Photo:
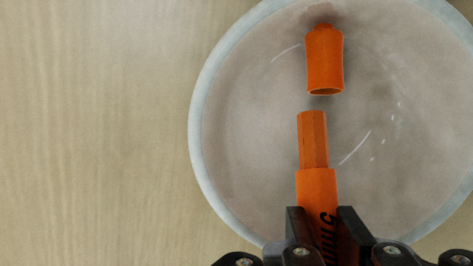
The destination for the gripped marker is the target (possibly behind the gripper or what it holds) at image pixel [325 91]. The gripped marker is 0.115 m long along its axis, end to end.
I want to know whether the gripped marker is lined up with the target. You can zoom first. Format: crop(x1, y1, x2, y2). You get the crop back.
crop(250, 70, 400, 220)
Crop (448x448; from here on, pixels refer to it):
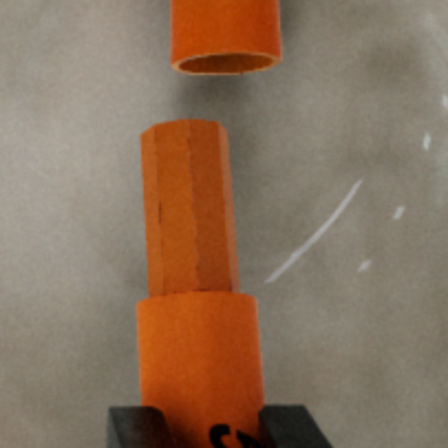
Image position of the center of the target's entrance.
[225, 64]
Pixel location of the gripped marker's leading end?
[183, 133]
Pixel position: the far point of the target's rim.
[225, 73]
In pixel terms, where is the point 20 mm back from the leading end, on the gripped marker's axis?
[192, 257]
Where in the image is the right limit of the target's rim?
[274, 61]
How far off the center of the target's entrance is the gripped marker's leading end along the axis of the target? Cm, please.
1.16 cm
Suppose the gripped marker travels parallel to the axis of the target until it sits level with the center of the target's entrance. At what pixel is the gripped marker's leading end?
[181, 60]
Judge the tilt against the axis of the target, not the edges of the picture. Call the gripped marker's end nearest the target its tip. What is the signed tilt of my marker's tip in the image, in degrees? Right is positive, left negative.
-2°
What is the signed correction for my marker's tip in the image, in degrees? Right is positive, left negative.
2°
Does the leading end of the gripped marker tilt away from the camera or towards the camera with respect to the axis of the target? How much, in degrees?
10 degrees away
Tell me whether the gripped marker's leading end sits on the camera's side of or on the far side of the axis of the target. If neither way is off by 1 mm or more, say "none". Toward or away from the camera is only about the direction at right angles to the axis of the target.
Camera's side
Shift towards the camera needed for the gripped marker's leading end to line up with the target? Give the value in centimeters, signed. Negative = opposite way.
-0.45
